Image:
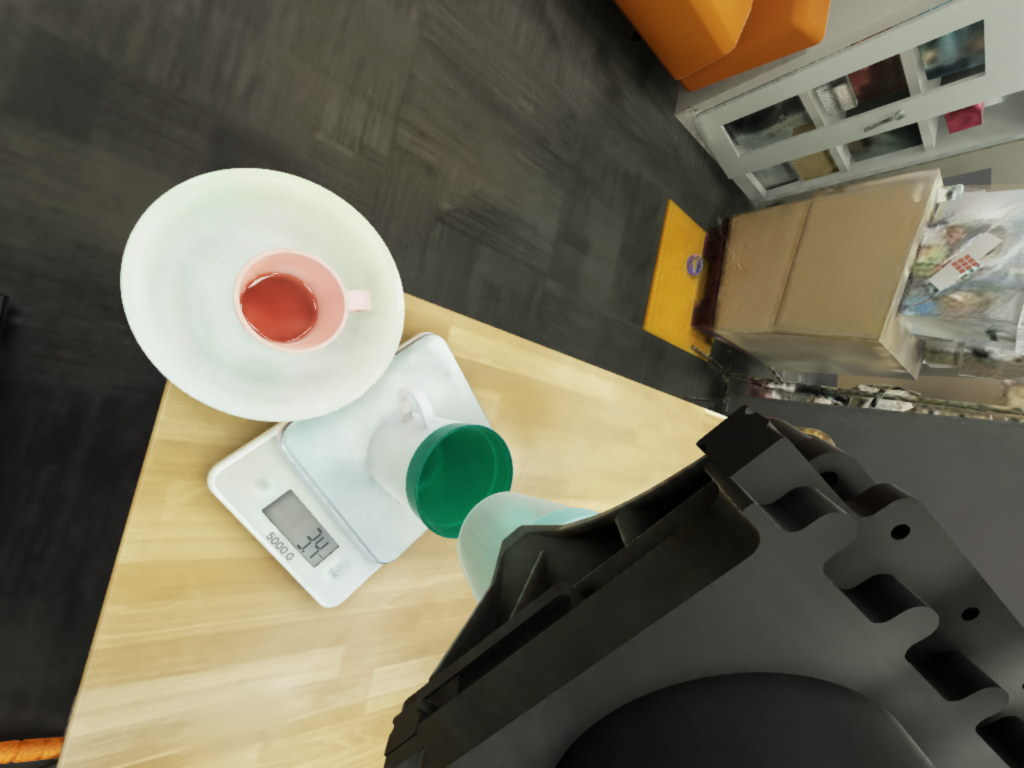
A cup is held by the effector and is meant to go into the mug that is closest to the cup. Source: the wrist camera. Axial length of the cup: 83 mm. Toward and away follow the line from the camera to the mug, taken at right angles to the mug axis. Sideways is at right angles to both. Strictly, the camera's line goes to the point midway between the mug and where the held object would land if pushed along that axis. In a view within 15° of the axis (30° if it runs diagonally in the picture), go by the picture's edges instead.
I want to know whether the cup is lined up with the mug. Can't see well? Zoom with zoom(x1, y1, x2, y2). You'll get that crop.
zoom(350, 370, 640, 660)
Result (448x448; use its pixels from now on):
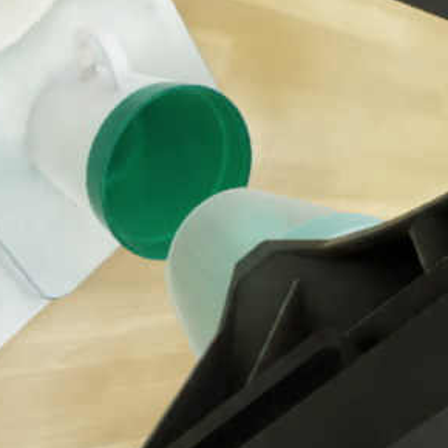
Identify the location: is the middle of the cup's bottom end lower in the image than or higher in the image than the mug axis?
lower
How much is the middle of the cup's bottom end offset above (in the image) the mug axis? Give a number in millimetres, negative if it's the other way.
-20.2
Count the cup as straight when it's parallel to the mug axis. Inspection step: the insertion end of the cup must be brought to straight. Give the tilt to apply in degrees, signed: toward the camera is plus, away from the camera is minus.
13.0°
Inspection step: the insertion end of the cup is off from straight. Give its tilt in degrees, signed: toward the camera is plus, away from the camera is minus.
-13.0°
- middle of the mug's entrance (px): (183,172)
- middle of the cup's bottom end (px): (234,260)
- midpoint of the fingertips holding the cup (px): (261,259)
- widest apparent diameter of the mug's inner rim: 175 px
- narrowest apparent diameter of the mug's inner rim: 136 px
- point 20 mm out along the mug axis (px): (210,185)
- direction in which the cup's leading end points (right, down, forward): [-0.44, 0.00, 0.90]
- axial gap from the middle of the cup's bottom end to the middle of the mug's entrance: 38.8 mm
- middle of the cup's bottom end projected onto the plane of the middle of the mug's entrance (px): (179,226)
